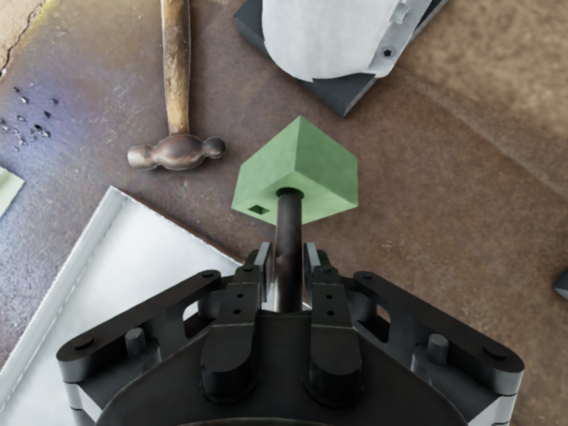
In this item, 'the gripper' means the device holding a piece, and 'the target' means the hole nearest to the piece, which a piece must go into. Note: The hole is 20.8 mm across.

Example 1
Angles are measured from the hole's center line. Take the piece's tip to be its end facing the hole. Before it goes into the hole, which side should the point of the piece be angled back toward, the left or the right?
It should be angled back toward the right.

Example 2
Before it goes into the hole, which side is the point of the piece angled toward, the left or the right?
It's angled toward the left.

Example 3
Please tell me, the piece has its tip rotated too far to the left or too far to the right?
Too far to the left.

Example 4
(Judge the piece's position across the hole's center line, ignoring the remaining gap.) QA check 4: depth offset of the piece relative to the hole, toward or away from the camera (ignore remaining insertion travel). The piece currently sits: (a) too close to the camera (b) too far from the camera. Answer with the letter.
b

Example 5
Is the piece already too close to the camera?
No
